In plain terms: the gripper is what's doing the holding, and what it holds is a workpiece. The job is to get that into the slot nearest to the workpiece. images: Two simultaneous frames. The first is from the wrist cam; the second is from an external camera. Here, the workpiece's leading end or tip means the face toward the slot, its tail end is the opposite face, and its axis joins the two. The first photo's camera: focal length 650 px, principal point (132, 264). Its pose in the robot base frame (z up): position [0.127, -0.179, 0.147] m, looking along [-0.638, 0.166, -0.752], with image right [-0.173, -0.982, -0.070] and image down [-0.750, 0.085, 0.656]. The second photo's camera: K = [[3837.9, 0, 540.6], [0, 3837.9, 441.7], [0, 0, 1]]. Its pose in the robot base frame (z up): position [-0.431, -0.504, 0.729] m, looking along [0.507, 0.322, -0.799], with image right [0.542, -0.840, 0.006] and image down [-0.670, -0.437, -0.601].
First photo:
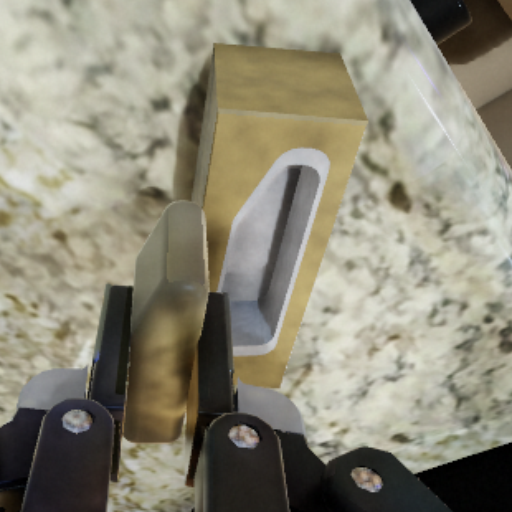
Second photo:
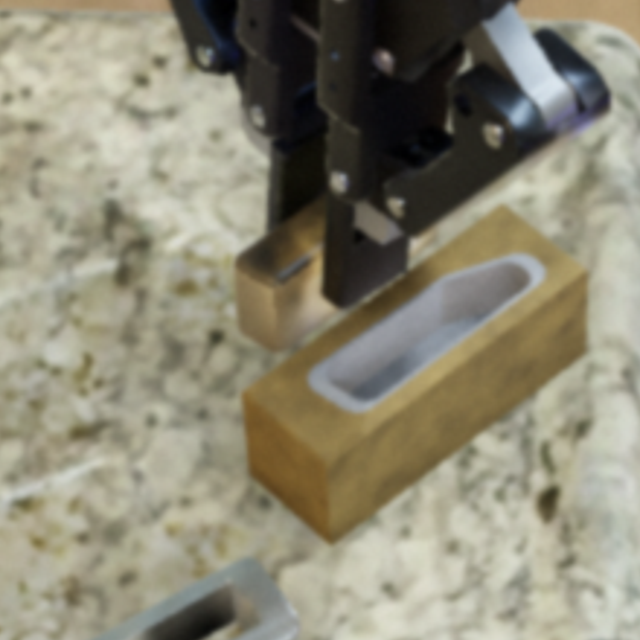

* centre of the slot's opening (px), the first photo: (259, 266)
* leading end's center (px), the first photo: (161, 287)
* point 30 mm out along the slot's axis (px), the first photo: (271, 367)
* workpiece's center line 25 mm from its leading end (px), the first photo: (157, 370)
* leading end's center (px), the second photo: (339, 284)
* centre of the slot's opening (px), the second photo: (427, 324)
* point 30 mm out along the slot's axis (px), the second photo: (425, 241)
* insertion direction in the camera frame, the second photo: [-0.01, 0.60, 0.80]
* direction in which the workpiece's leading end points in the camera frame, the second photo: [0.00, 0.59, 0.80]
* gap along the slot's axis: 1.9 mm
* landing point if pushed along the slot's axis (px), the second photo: (339, 289)
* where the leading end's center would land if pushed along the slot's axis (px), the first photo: (161, 282)
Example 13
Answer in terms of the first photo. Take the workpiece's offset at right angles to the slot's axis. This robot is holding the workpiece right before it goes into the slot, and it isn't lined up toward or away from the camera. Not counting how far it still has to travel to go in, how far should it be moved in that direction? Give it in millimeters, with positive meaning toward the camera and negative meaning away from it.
+4.1 mm
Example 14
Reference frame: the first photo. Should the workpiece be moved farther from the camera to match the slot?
No
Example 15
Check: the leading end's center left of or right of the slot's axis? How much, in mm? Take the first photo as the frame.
left, 23.0 mm
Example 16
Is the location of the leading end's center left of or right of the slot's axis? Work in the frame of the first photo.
left
